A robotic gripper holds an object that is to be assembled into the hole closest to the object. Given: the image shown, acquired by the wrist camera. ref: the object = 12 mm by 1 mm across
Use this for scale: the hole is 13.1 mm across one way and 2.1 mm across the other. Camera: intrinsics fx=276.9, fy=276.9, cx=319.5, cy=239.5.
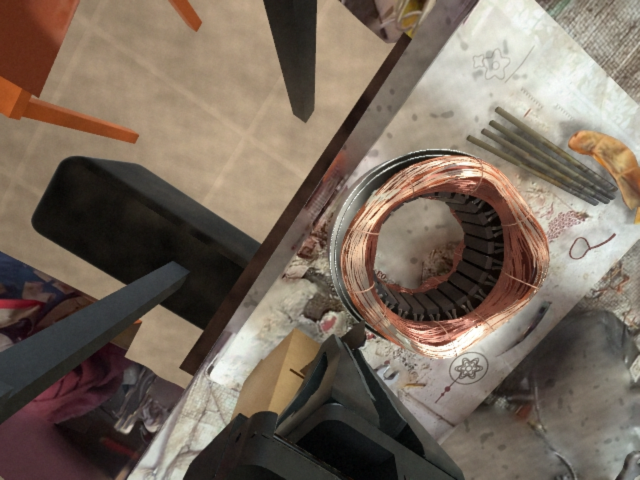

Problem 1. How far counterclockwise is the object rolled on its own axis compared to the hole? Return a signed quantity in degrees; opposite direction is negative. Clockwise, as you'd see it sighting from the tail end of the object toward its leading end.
-9

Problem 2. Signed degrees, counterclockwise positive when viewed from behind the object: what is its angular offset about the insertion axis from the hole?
-9

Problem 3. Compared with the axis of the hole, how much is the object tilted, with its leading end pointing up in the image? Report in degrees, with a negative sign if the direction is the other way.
0

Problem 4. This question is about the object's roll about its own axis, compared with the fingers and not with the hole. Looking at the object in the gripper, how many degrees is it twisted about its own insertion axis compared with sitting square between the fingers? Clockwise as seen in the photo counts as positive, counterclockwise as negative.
10°

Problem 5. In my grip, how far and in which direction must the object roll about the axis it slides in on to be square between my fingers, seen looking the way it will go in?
10° counterclockwise

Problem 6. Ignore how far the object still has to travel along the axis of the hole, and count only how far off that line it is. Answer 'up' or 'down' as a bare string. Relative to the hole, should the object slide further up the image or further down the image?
up

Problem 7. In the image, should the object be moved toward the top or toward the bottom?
Top

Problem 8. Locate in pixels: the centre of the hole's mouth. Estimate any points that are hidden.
(297, 374)

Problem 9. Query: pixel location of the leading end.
(306, 376)

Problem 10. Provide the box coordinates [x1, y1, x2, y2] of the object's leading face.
[299, 370, 313, 382]

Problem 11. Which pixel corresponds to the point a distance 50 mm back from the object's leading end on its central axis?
(353, 336)

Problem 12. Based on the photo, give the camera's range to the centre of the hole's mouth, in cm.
21.3 cm

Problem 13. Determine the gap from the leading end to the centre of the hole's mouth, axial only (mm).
6 mm

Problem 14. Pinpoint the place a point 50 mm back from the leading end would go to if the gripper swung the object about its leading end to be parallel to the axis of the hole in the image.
(353, 335)

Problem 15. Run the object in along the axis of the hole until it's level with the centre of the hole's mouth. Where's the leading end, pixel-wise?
(301, 380)
